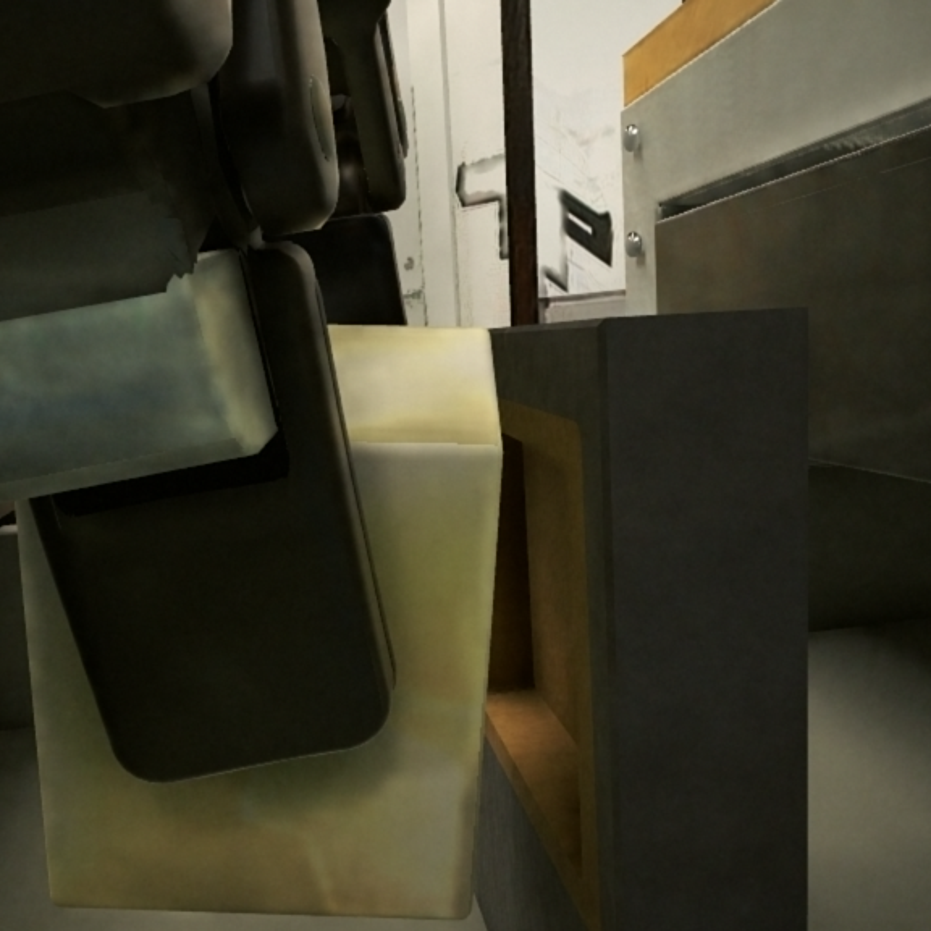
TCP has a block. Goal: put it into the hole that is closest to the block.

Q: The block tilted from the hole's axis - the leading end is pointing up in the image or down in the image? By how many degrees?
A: 9° down

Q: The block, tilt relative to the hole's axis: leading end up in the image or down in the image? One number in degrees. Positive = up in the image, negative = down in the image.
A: -9

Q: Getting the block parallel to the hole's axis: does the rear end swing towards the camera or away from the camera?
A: Towards

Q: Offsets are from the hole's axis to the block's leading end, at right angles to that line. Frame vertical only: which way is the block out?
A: Toward the top

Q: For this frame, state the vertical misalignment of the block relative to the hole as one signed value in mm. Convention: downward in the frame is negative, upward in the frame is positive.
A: +4 mm

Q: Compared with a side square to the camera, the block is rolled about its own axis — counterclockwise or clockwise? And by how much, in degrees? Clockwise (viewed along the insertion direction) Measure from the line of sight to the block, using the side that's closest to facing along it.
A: 24° clockwise

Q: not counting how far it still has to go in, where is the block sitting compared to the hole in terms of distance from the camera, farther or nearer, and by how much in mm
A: nearer, 26 mm

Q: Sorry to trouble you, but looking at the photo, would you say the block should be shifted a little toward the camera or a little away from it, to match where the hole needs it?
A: away

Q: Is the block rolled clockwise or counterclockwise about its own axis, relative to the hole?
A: Clockwise

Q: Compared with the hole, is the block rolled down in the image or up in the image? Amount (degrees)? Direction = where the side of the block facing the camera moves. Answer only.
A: 10° down

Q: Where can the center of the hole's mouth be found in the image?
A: (509, 602)

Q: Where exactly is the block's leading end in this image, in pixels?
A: (483, 568)

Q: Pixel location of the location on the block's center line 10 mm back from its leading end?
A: (393, 564)

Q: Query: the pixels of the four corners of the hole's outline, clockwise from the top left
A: (460, 414), (566, 453), (582, 883), (475, 693)

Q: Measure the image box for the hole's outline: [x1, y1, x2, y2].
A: [460, 414, 582, 883]

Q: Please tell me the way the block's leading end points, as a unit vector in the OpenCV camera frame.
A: [1.00, 0.05, -0.01]

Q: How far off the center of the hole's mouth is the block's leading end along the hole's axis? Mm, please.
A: 9 mm

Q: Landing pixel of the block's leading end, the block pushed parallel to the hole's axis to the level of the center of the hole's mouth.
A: (557, 561)

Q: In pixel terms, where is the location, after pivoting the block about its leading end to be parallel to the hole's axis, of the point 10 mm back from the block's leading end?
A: (393, 577)

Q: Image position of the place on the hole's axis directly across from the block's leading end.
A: (449, 609)

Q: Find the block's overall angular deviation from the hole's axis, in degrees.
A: 13
